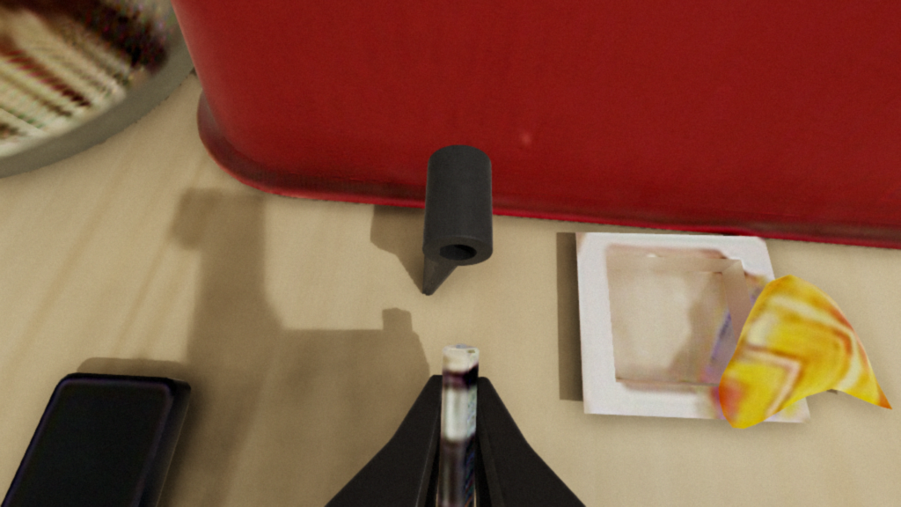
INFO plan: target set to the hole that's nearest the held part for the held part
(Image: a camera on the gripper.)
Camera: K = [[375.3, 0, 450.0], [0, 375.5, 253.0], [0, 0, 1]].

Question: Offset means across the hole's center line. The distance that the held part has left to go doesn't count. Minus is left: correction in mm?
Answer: -1.5 mm
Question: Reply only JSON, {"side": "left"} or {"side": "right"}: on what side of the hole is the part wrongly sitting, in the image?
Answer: {"side": "right"}
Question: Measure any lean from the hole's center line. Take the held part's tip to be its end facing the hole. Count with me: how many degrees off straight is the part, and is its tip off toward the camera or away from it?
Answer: 20 degrees, toward the camera.
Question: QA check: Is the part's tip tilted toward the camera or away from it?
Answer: The tip is tilted 20° toward the camera.
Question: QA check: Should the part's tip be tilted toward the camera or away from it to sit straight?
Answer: The tip should be tilted 20° away from the camera.
